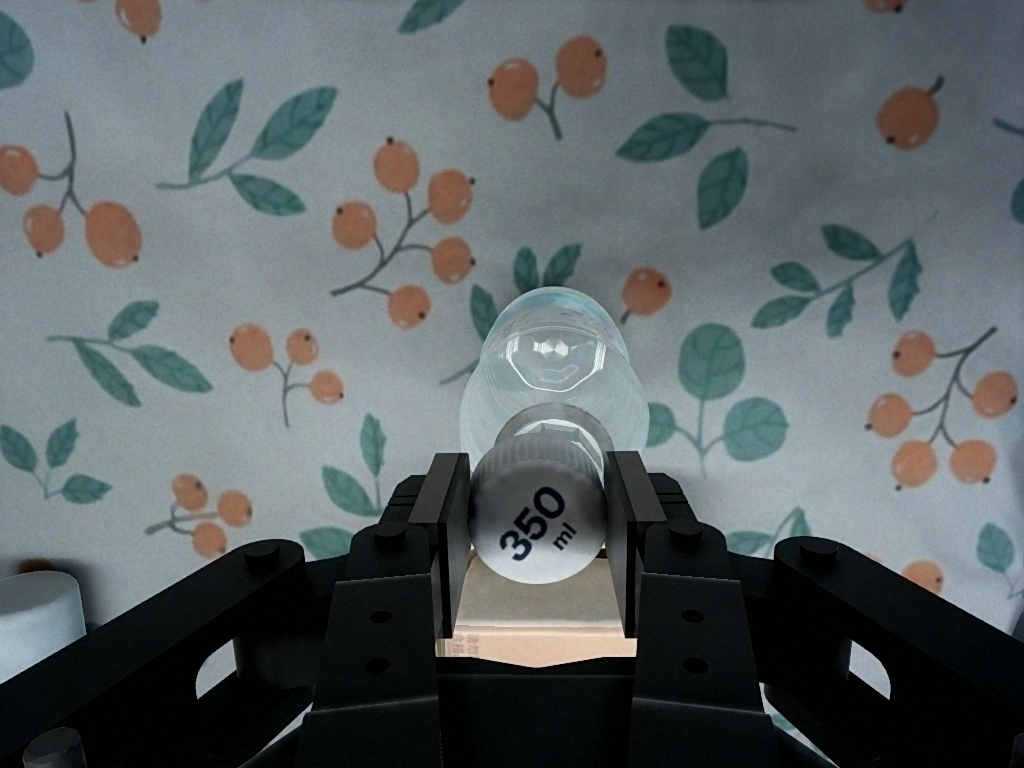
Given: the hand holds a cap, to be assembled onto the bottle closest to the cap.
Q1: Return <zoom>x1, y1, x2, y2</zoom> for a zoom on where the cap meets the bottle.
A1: <zoom>390, 320, 630, 560</zoom>
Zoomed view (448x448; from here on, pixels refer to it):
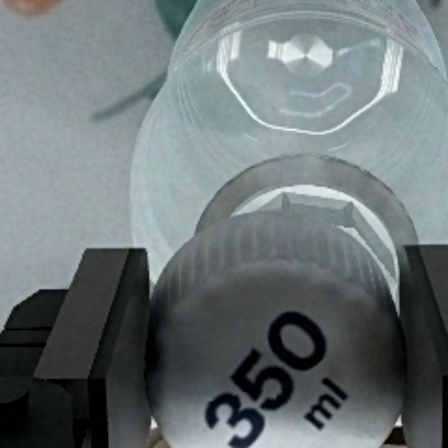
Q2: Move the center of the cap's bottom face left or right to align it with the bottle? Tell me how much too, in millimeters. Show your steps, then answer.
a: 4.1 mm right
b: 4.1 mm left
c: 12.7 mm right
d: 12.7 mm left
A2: Leading end at [271, 322], bottle at [304, 305]
Gap along the axis ≈ 13.1 mm
Pushed straight on, it lands at [273, 283]
Its miss has a component of 32.0 px left
Scale that way ≈ 7.73 px/mm
Offset = 32.0 / 7.73 = 4.1 mm
Final answer: a
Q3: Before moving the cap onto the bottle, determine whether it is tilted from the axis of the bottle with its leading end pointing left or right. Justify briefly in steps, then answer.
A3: Leading end at [271, 322]
10 mm back along its center line: [275, 364]
If it were straight, that would be at [268, 357]
The difference has a component of 7.1 px right
At about 8.85 px/mm, that's 7.1 / 8.85 = 0.8 mm
Its back end leans asin(0.8 / 10) = 5° that way, so its leading end points left
Final answer: Left
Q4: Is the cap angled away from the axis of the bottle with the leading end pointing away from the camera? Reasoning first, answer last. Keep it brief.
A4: Leading end at [271, 322]
10 mm back along its center line: [275, 364]
If it were straight, that would be at [268, 357]
The difference has a component of 6.1 px away from the camera
At about 8.16 px/mm, that's 6.1 / 8.16 = 0.7 mm
Its back end leans asin(0.7 / 10) = 4° that way, so its leading end points towards the camera
Final answer: No
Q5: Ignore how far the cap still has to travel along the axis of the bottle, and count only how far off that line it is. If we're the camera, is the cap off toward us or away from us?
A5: toward us
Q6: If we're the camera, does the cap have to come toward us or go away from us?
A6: away from us
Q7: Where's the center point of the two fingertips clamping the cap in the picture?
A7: [275, 347]
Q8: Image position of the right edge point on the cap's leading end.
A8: [393, 323]
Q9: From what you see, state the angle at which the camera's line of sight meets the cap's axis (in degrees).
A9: 28
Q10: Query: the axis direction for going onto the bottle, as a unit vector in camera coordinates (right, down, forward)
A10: [0.06, -0.25, 0.97]
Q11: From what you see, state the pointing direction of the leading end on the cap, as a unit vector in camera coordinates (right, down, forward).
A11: [-0.02, -0.32, 0.95]
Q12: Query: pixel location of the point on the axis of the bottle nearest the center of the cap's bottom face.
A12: [304, 347]
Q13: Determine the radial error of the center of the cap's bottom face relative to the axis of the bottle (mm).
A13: 5.1
